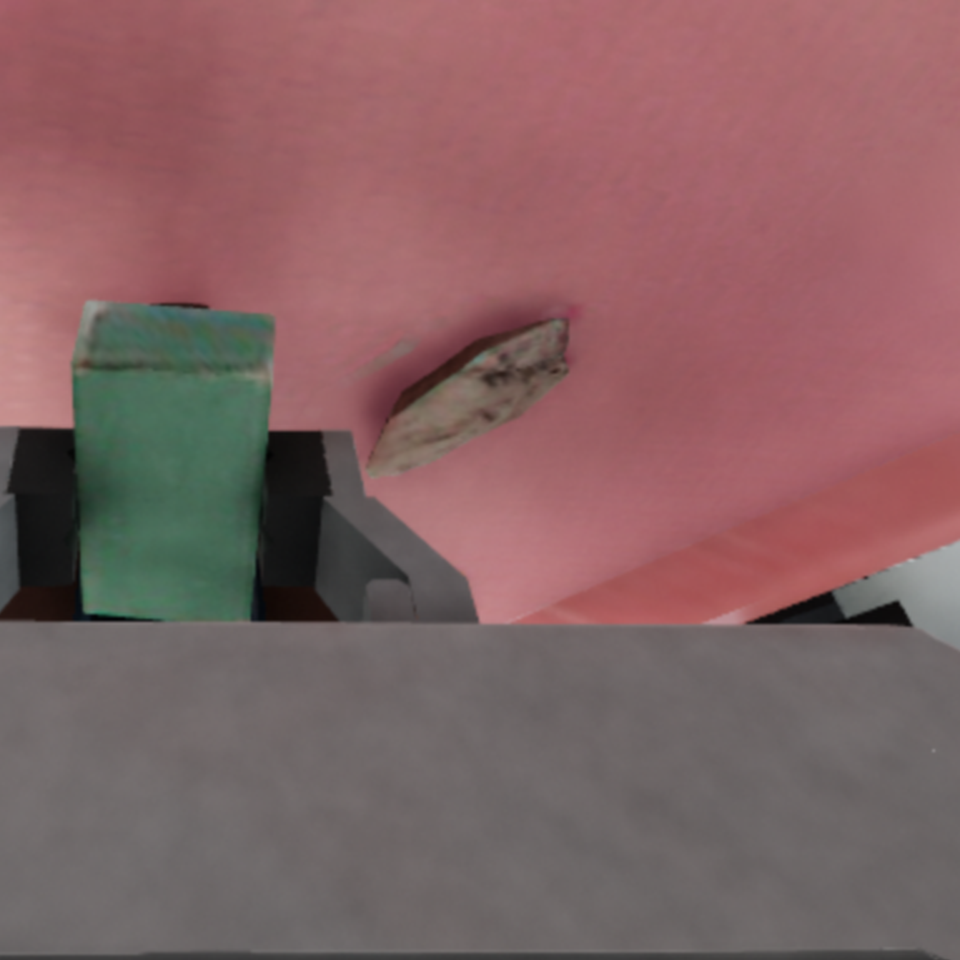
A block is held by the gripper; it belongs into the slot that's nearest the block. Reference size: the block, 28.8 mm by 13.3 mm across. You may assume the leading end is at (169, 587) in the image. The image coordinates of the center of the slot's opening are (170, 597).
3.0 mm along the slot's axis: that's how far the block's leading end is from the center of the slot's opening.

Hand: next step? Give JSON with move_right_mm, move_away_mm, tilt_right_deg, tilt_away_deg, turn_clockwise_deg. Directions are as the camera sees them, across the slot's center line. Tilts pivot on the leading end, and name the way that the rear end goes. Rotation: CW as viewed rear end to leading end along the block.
{"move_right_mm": 0.1, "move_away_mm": 0.1, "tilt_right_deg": -1, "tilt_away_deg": 1, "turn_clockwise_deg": -5}

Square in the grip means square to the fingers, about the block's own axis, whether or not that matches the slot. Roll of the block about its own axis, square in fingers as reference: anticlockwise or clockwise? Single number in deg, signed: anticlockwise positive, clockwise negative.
-5

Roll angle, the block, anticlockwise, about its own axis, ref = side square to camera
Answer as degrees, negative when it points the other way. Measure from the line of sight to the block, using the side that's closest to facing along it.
-5
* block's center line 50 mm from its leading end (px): (174, 393)
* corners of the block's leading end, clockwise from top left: (94, 547), (253, 561), (249, 629), (82, 614)
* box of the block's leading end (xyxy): [82, 547, 253, 629]
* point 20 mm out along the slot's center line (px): (170, 525)
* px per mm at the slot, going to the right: 5.6
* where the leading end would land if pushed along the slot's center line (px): (169, 597)
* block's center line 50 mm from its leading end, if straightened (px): (169, 388)
